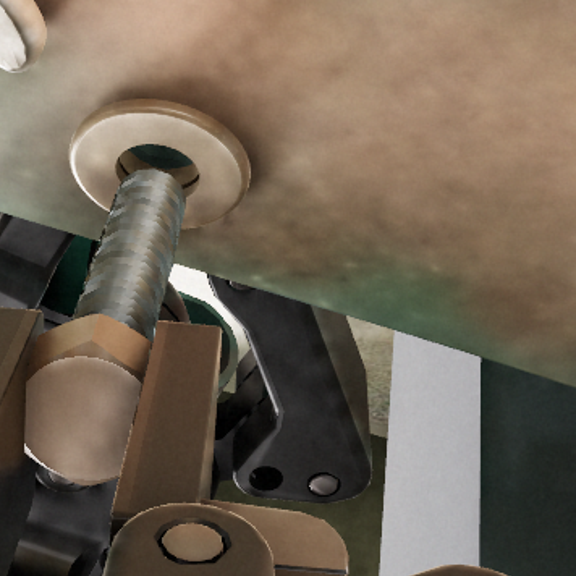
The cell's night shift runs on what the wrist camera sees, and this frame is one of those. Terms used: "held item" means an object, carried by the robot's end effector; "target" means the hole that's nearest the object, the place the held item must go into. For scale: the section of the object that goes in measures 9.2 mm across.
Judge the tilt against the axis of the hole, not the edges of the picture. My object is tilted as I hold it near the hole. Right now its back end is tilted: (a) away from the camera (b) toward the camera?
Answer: b
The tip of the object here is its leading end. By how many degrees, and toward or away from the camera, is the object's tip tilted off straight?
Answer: 22 degrees, away from the camera.
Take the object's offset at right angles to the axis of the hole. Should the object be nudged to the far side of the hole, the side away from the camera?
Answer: Yes
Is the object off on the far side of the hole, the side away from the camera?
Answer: No
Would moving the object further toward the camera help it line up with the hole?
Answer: No
